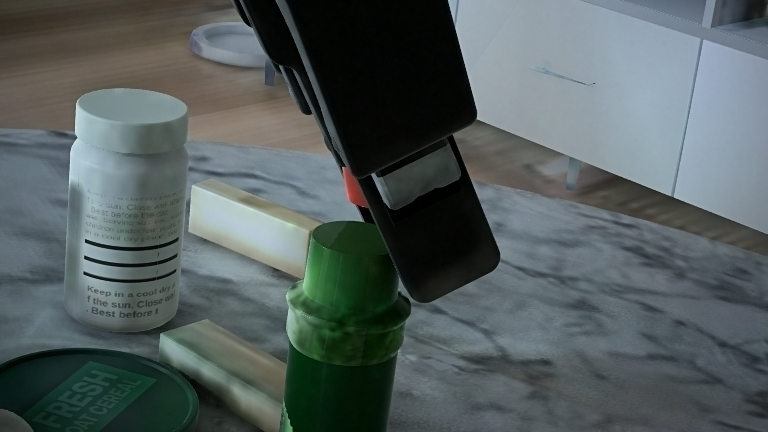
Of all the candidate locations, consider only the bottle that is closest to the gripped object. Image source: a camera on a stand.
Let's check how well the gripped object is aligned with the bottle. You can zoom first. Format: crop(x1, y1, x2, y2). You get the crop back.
crop(300, 60, 540, 300)
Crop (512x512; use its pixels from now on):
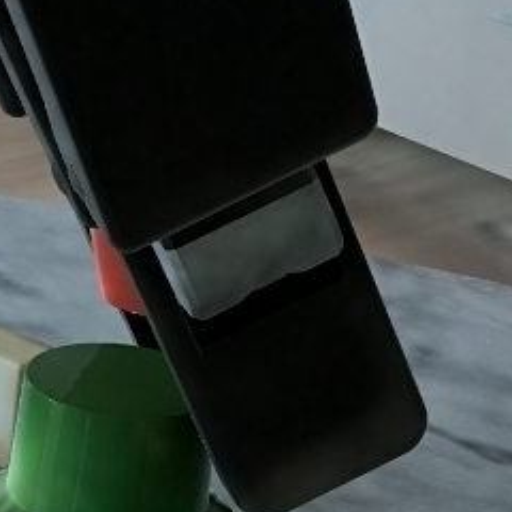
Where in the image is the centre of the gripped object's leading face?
(211, 274)
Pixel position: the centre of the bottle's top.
(122, 378)
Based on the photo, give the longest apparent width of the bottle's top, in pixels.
196 px
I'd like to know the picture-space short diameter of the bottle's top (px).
74 px
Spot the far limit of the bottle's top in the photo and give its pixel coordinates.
(127, 342)
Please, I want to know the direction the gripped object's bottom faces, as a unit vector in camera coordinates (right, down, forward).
[0.14, 0.91, 0.39]
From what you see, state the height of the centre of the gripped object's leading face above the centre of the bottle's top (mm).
11.2 mm
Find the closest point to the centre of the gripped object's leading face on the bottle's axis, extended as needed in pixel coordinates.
(134, 278)
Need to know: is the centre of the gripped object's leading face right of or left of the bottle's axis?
Right
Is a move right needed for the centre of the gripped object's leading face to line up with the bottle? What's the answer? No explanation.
No
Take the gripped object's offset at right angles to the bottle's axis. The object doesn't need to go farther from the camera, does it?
No, it doesn't.
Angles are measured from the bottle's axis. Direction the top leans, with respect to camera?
Toward the camera.
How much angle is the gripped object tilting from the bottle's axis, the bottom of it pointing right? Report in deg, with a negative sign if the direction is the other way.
+15
